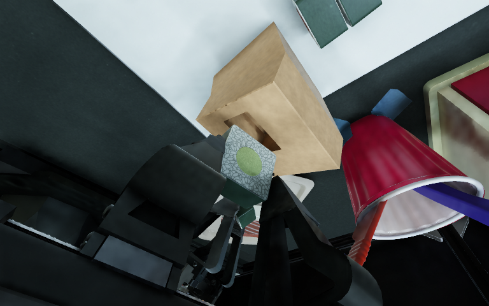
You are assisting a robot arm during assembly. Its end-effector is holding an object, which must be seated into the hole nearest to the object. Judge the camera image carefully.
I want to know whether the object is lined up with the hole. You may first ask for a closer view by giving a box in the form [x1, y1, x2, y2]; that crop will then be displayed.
[200, 60, 360, 220]
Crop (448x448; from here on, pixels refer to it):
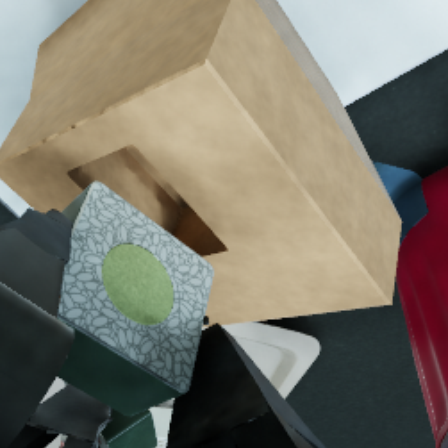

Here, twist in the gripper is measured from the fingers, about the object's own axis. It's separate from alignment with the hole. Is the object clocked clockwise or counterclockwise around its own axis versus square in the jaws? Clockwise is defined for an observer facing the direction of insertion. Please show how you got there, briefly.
Across its leading end, its midline runs from (72, 199) to (189, 282)
Square in the fingers, that would run from (73, 197) to (187, 283)
So it's rolled about 2° counterclockwise
Final answer: Counterclockwise

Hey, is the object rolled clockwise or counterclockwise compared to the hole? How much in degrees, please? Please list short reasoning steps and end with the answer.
Across its leading end, its midline runs from (72, 199) to (189, 282)
Matched to the hole, that would run from (84, 190) to (176, 288)
So it's rolled about 14° counterclockwise
Final answer: 14° counterclockwise

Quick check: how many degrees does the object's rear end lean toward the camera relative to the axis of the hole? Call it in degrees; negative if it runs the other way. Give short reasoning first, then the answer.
If it were straight, the object would be seen about 56° from end-on
It's seen about 49° from end-on
Its rear end leans 56 - 49 = 7° toward the camera, so its leading end points away from the camera
Final answer: 7

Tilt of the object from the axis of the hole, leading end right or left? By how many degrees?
2° left

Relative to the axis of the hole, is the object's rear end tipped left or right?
Right

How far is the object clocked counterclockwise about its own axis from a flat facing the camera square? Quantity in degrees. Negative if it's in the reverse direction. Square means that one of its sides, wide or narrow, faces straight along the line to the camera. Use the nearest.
-23

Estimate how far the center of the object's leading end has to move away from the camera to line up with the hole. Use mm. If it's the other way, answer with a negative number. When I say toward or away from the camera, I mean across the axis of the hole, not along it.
4.1

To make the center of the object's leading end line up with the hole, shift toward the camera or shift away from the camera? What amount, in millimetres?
4.1 mm away
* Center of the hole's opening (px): (148, 211)
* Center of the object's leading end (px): (132, 242)
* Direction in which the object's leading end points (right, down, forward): [0.27, -0.72, 0.64]
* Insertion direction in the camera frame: [0.32, -0.79, 0.53]
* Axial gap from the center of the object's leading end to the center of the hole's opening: 13.4 mm
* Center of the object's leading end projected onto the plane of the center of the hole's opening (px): (149, 201)
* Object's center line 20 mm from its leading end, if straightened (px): (104, 310)
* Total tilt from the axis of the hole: 8°
